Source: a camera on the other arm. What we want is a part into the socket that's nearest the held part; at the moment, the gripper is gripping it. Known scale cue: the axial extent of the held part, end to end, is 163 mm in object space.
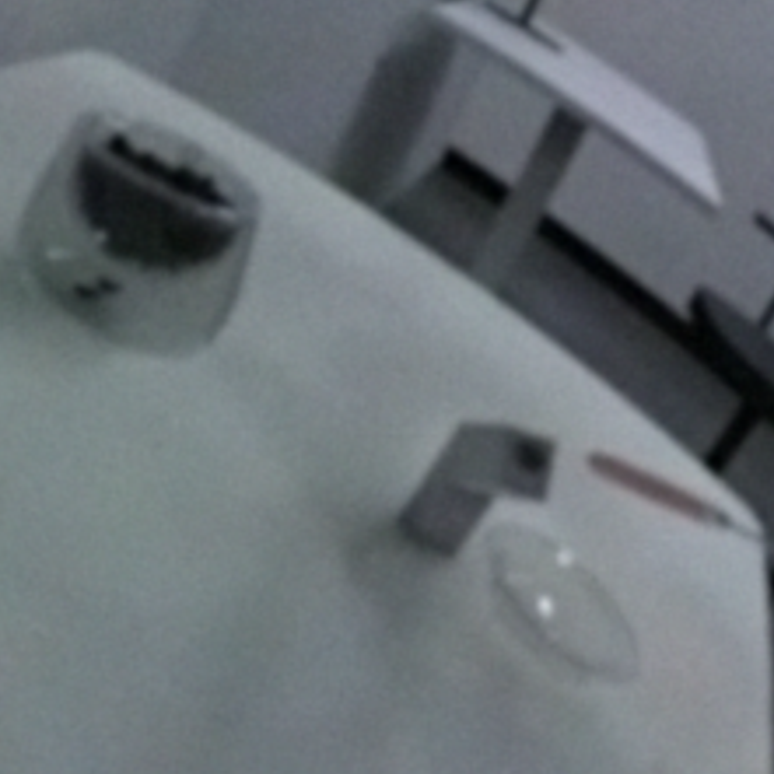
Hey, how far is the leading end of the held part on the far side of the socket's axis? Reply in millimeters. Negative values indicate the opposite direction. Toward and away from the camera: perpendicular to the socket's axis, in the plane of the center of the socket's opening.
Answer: 7

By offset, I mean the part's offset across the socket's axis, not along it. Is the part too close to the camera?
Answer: No.

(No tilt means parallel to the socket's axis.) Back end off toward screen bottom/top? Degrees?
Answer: Toward screen bottom, 15°

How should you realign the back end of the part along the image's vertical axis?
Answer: Tilt it up

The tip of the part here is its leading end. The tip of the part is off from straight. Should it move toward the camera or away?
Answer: away

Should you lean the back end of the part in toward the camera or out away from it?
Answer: toward

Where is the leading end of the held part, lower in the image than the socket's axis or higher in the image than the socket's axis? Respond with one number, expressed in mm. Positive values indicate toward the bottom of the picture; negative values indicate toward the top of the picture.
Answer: -1

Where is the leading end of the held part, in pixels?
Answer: [591, 459]

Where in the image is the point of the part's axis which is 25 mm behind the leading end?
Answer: [636, 481]

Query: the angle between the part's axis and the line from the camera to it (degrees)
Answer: 51

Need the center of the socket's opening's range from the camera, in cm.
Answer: 58.0 cm

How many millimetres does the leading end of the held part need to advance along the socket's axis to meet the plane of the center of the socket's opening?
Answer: Hard to tell at this size: probably 12 to 71 mm. A closer look would settle it.

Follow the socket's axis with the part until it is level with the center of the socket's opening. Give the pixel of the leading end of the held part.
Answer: [543, 455]
